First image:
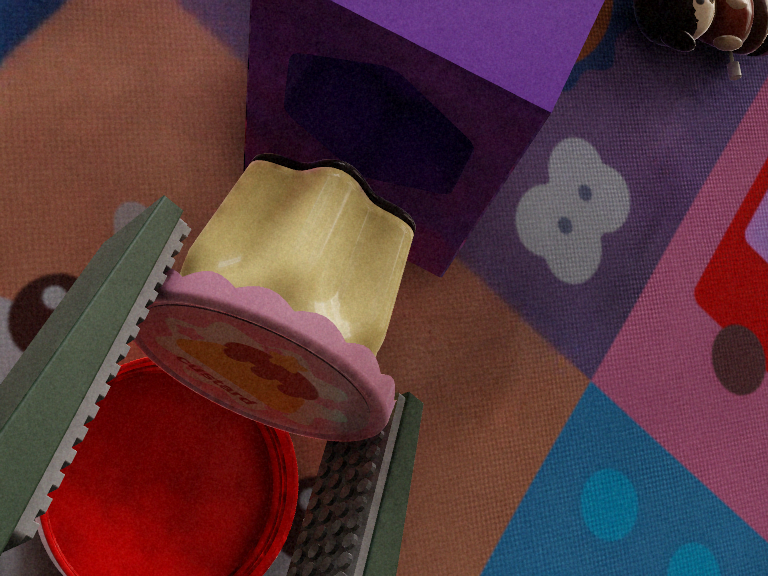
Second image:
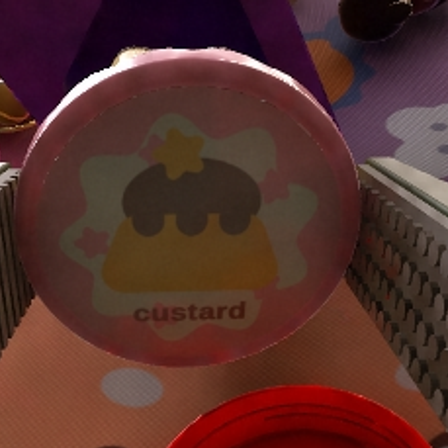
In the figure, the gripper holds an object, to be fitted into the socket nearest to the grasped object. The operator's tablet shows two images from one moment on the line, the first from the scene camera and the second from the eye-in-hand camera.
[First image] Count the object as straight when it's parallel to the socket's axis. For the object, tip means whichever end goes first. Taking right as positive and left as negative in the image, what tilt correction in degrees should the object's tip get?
3°
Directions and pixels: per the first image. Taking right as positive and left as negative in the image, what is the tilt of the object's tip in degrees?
-3°
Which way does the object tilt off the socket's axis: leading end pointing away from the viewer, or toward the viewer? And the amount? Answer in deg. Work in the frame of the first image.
away, 7°
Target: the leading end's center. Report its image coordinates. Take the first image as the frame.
(330, 208)
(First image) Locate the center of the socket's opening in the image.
(374, 127)
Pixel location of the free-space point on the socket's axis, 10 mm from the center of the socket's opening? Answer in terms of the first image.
(355, 162)
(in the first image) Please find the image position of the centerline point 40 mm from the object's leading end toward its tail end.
(257, 364)
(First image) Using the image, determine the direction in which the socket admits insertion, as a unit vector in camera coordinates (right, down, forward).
[0.43, -0.83, 0.35]
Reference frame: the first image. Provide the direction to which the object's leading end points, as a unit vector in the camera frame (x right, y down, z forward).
[0.34, -0.82, 0.46]
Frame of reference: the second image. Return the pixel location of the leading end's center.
(176, 137)
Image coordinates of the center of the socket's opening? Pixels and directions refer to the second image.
(171, 89)
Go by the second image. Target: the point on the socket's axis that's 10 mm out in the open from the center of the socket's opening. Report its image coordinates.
(173, 109)
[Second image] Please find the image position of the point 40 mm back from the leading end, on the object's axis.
(190, 233)
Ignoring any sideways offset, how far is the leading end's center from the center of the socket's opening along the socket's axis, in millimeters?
23.3 mm
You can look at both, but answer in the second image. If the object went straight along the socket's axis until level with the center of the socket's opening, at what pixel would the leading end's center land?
(171, 86)
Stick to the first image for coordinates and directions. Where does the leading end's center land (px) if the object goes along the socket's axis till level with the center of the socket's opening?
(376, 127)
